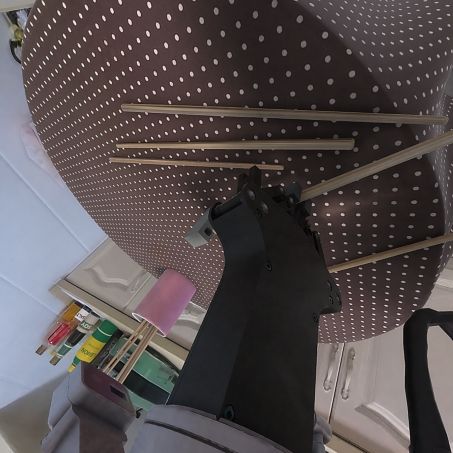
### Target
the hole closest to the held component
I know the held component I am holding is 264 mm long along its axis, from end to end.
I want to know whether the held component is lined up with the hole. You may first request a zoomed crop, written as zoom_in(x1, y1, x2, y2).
zoom_in(160, 190, 260, 290)
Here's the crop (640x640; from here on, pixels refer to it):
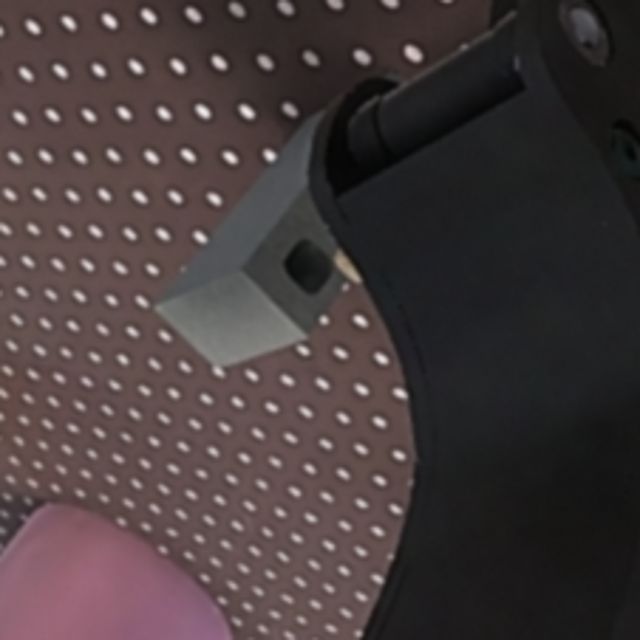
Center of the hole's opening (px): (308, 266)
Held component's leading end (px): (349, 261)
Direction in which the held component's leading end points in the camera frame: [-0.63, 0.25, 0.73]
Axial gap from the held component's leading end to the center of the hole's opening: 14 mm
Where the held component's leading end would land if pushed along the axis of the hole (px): (303, 279)
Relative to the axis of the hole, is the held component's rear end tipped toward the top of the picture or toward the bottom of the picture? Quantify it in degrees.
Hard to tell from this view: somewhere between 6° up and 24° down. I'd look again from closer, or from another side.
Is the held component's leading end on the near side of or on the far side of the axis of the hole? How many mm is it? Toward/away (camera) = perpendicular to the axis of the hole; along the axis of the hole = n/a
Near side, 2 mm
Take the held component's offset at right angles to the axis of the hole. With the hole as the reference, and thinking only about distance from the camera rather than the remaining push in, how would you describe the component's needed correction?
Further from the camera
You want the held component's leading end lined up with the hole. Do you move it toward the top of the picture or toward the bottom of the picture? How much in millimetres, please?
Up, 2 mm
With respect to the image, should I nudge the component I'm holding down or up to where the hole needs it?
up
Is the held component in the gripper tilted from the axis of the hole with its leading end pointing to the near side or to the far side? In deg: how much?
Unclear from this view: somewhere between 20° to the near side and 10° to the far side. A closer look or another angle would help.
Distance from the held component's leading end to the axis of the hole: 3 mm
